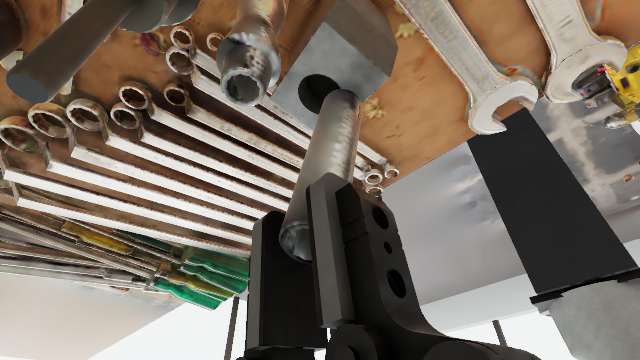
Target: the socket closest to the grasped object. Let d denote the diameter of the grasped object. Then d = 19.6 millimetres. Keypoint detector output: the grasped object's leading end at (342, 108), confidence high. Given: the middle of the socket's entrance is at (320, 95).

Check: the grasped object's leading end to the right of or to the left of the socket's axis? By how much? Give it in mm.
12.5 mm right
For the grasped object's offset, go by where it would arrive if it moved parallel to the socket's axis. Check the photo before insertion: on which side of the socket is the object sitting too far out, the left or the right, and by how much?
The right, 12.5 mm
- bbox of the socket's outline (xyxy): [297, 74, 343, 115]
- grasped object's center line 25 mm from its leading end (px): (336, 133)
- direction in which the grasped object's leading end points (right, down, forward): [0.16, -0.61, 0.78]
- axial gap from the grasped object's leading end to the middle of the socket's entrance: 3.4 mm
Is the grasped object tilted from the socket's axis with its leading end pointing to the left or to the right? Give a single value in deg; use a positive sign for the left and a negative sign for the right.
3
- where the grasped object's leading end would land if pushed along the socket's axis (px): (343, 104)
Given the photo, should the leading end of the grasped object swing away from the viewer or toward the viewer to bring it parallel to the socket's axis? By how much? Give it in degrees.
12° toward
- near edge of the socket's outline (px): (328, 76)
